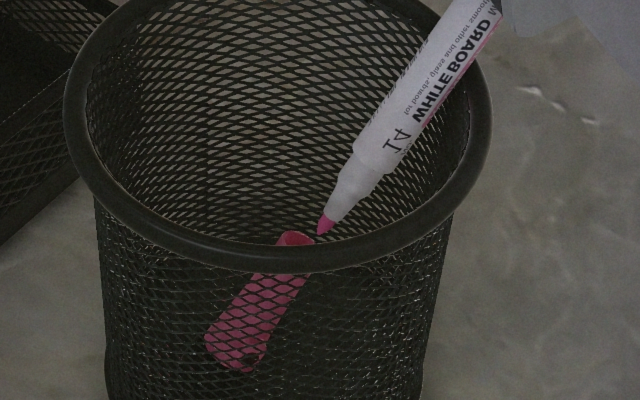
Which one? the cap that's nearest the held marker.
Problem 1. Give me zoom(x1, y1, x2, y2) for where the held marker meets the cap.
zoom(220, 110, 420, 310)
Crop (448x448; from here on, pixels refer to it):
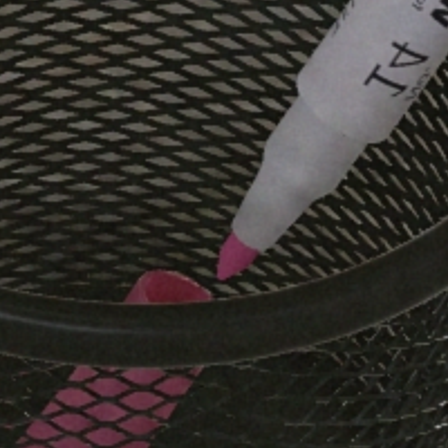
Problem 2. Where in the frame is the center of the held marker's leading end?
[220, 277]
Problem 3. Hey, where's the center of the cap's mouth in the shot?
[183, 305]
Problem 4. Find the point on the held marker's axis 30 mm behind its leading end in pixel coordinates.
[373, 63]
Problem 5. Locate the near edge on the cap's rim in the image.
[170, 325]
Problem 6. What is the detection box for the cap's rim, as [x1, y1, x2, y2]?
[145, 274, 222, 338]
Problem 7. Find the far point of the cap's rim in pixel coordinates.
[197, 287]
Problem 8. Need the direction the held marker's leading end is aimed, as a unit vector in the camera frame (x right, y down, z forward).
[-0.50, 0.72, 0.48]
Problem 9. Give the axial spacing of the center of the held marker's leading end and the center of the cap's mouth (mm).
4.9 mm
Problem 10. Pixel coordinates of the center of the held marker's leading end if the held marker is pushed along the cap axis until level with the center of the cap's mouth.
[196, 310]
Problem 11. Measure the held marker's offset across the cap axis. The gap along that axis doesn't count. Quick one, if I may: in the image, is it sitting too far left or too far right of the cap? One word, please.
right
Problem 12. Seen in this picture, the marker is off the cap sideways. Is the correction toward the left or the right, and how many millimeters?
Toward the left, 1.4 mm
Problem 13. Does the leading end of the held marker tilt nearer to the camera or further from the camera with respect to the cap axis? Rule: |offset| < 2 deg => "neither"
neither
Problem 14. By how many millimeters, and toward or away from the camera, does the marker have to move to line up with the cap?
0.7 mm toward the camera.
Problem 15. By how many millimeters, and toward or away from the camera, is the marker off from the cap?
0.7 mm away from the camera.
